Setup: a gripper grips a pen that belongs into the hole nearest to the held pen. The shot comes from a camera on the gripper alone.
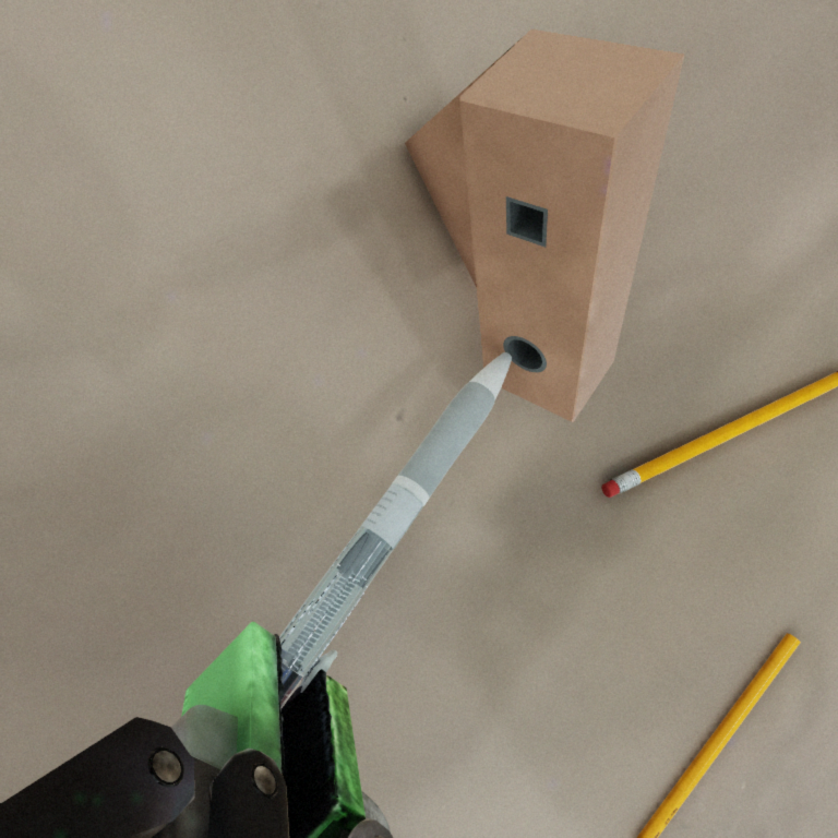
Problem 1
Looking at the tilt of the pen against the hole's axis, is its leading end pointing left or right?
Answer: left
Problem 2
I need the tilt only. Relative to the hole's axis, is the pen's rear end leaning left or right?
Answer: right
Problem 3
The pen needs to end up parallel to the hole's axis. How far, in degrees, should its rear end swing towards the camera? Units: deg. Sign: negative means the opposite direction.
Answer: -0.7
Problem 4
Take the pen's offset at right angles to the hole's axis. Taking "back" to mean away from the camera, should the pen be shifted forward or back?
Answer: forward
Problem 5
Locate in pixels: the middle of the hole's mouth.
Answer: (524, 354)
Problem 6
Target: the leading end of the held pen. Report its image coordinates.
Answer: (507, 355)
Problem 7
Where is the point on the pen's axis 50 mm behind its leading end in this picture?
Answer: (414, 485)
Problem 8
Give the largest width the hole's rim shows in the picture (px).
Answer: 40 px
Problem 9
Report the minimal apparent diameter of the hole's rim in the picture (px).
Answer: 21 px
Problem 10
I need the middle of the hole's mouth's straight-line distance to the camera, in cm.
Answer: 16.8 cm
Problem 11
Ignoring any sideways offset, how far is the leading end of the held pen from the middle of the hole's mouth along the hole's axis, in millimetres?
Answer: 0.3 mm
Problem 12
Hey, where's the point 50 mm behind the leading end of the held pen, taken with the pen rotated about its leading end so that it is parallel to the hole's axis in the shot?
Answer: (410, 482)
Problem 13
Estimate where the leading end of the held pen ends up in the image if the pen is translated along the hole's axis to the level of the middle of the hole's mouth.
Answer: (507, 355)
